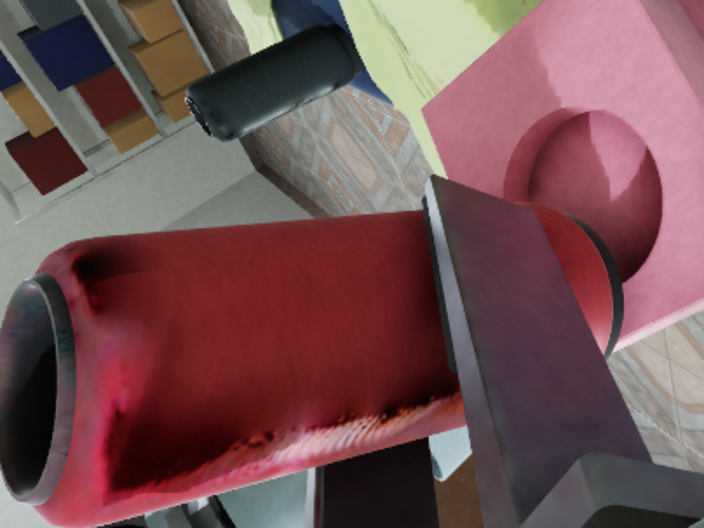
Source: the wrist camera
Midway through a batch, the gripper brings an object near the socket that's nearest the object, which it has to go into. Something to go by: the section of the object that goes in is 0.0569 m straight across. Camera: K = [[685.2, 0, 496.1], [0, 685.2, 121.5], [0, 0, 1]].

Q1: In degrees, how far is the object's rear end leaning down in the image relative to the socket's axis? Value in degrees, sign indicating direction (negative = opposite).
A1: -1
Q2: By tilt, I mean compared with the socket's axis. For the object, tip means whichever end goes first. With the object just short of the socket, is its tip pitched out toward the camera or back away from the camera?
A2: Out toward the camera
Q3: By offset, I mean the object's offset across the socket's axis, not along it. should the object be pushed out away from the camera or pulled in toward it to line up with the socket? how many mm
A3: pulled in toward the camera, 12 mm
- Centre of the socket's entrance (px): (576, 199)
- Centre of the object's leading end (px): (551, 295)
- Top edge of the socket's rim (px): (562, 107)
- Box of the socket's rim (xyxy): [502, 106, 662, 294]
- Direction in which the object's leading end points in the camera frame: [0.66, 0.09, 0.75]
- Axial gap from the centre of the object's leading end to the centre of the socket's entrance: 3 mm
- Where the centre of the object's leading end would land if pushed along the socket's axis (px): (556, 294)
